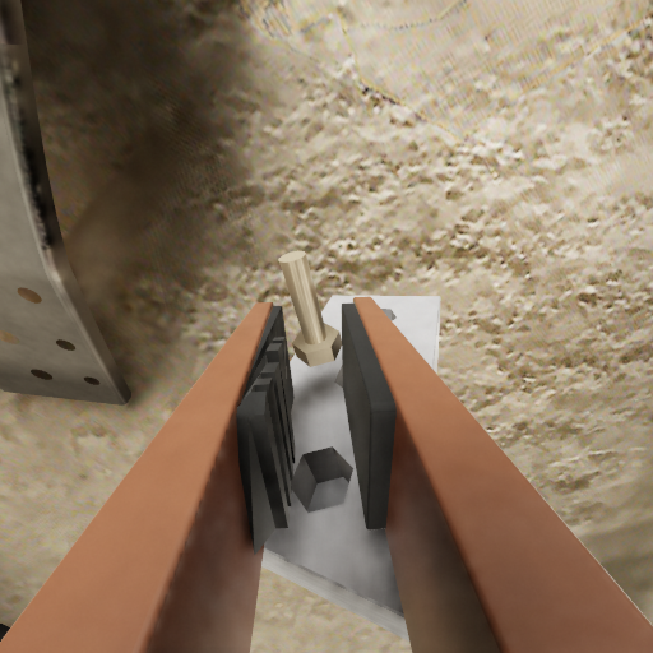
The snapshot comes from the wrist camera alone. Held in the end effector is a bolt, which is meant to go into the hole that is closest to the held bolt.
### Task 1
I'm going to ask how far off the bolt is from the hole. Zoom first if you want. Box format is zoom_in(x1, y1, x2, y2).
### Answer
zoom_in(190, 210, 460, 480)
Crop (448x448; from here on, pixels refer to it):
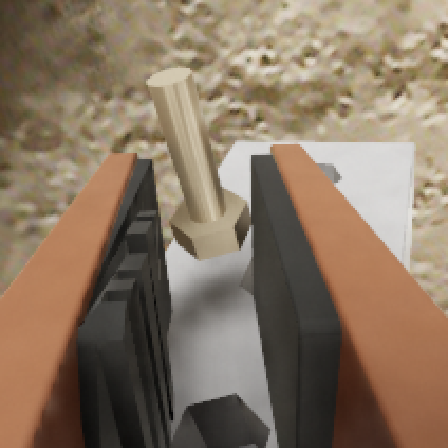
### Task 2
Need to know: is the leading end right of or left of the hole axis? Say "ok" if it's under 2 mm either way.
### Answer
left
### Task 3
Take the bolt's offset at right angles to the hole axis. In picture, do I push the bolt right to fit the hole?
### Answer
Yes
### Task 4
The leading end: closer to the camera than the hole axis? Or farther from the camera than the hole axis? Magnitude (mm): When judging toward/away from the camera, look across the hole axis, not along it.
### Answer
closer, 3.1 mm
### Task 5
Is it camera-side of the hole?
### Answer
Yes.
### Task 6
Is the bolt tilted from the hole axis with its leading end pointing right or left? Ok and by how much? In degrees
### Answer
0 degrees
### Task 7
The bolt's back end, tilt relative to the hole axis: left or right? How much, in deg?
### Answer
0 degrees
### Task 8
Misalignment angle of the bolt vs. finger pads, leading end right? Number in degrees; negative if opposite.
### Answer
10
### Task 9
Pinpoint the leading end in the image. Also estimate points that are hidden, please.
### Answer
[214, 233]
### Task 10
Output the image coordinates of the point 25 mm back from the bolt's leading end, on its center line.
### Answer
[171, 84]
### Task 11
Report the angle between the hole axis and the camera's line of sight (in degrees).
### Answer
43 degrees
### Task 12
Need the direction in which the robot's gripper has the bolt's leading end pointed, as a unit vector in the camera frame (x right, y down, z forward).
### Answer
[0.21, 0.80, 0.56]
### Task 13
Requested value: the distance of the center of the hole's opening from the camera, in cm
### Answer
8.4 cm
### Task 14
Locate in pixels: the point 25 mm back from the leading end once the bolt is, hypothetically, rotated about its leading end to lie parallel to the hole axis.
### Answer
[170, 85]
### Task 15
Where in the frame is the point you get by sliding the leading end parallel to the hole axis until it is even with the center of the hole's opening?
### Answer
[234, 299]
